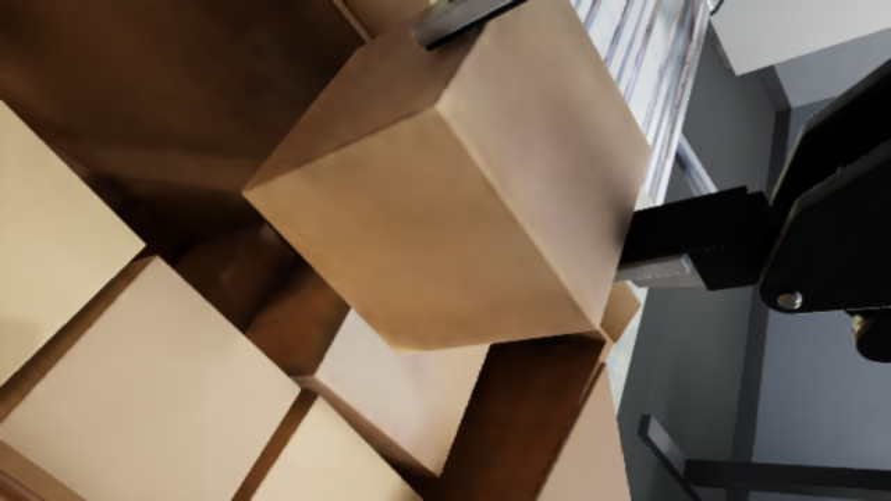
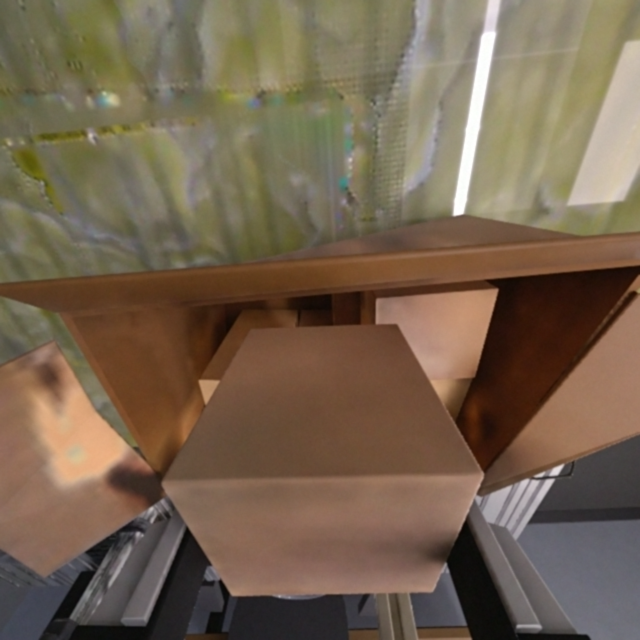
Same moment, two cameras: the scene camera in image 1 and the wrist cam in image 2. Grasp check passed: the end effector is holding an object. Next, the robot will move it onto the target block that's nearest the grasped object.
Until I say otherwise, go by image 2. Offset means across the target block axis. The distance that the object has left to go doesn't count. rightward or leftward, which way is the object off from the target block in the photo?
leftward

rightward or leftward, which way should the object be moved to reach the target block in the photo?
rightward

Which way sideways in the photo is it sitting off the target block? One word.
left

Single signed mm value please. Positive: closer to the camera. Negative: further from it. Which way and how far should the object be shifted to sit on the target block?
-5.5

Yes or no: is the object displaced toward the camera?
Yes
